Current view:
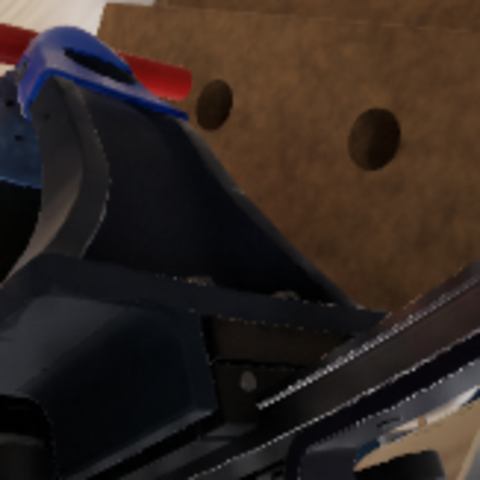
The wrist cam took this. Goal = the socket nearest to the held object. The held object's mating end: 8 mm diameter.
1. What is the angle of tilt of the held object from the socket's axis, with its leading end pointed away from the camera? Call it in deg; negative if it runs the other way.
1
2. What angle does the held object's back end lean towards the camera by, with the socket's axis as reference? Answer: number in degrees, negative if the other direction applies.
1
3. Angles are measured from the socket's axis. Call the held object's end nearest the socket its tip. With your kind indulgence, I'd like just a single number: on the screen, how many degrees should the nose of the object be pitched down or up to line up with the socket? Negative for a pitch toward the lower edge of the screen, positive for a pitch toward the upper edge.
-4°
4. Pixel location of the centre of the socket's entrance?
(213, 105)
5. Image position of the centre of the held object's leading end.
(187, 85)
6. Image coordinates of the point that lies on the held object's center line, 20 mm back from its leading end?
(120, 70)
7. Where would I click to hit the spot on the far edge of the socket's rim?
(197, 99)
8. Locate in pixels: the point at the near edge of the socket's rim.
(231, 110)
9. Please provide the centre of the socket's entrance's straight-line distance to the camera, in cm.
19.9 cm
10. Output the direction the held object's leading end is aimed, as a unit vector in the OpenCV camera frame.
[0.76, 0.19, 0.62]
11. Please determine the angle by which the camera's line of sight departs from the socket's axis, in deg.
48
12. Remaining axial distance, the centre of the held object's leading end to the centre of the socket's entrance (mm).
12 mm
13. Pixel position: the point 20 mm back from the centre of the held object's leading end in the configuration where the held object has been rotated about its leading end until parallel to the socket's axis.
(120, 63)
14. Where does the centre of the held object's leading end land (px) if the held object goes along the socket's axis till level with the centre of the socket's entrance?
(222, 96)
